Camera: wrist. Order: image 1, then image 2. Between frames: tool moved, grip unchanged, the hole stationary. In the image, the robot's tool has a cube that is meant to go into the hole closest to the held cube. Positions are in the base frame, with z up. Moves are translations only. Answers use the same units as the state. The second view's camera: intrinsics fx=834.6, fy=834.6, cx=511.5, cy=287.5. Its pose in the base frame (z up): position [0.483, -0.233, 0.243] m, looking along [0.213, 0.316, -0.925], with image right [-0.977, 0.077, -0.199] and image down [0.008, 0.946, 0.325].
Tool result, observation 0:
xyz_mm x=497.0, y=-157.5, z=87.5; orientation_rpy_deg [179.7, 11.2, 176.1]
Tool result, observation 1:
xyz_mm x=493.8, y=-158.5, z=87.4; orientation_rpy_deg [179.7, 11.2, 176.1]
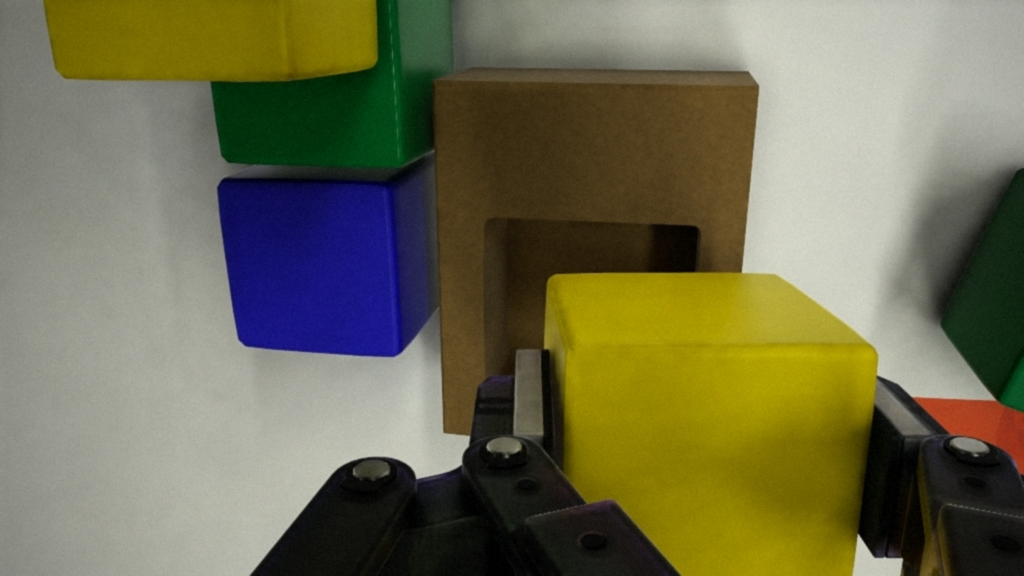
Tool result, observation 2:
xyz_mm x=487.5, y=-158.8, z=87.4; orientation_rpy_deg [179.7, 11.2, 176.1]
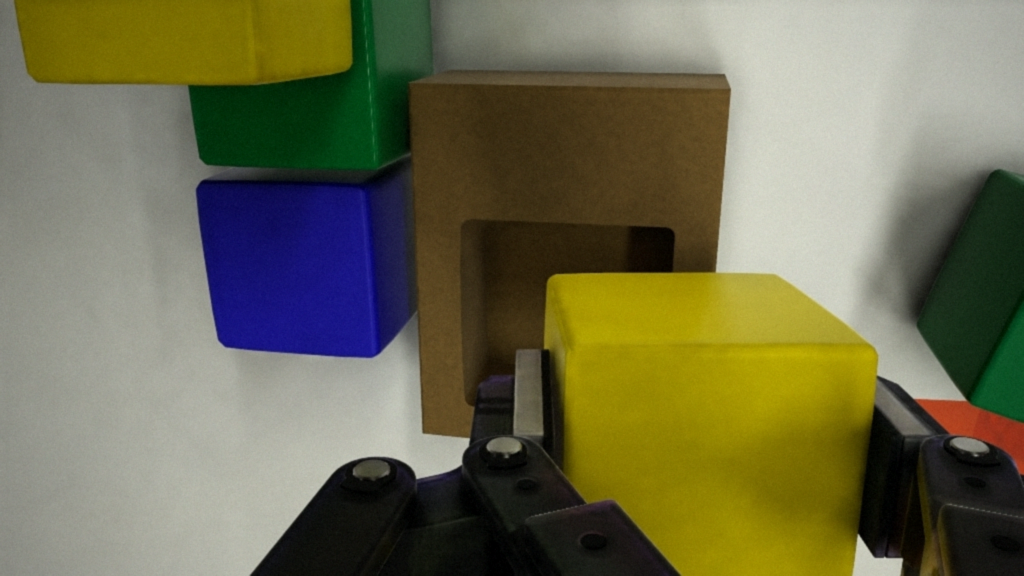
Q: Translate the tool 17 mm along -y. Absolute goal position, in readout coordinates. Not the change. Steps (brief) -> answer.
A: Now at x=487.5, y=-158.8, z=87.4
Move by x=0.0, y=-17.0, z=0.0
x: 487.5 + 0.0 = 487.5
y: -158.8 - 17.0 = -175.8
z: 87.4 + 0.0 = 87.4
Answer: x=487.5, y=-175.8, z=87.4
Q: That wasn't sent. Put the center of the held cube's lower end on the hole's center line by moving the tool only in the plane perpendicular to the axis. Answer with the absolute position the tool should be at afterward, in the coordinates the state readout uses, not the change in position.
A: x=513.2, y=-159.3, z=87.4
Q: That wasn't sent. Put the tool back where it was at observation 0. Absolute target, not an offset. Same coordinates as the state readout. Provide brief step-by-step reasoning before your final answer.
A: Now at x=487.5, y=-158.8, z=87.4
Move by x=9.5, y=1.3, z=0.1
x: 487.5 + 9.5 = 497.0
y: -158.8 + 1.3 = -157.5
z: 87.4 + 0.1 = 87.5
Answer: x=497.0, y=-157.5, z=87.5
